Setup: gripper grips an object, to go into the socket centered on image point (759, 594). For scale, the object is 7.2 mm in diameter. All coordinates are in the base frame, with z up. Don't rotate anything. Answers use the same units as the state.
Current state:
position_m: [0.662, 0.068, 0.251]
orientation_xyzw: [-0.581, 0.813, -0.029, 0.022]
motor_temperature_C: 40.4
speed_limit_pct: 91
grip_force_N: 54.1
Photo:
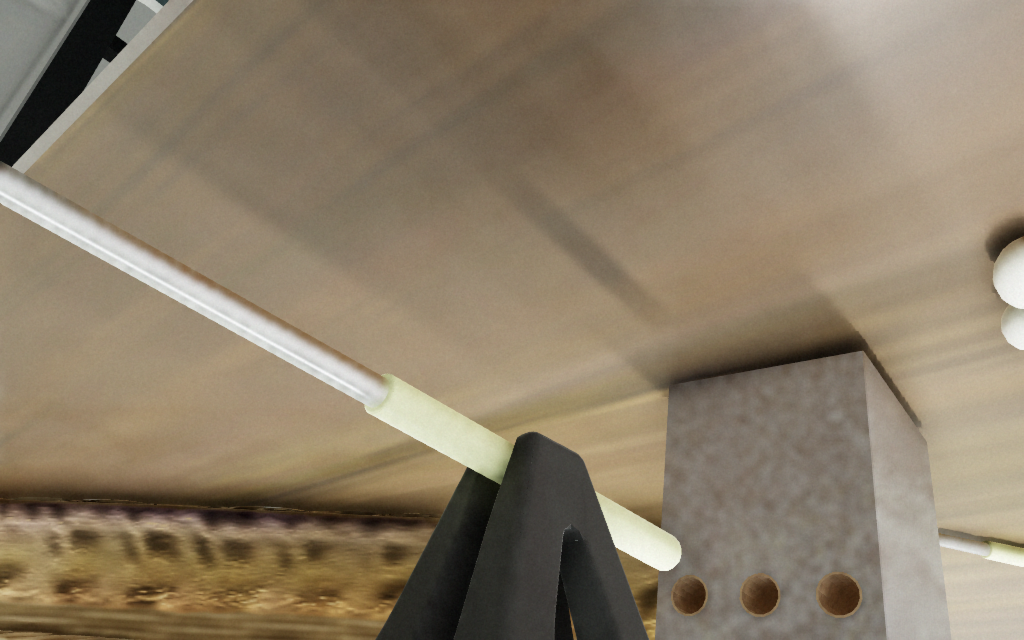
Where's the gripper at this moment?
[0.662, 0.068, 0.251]
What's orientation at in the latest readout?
[-0.581, 0.813, -0.029, 0.022]
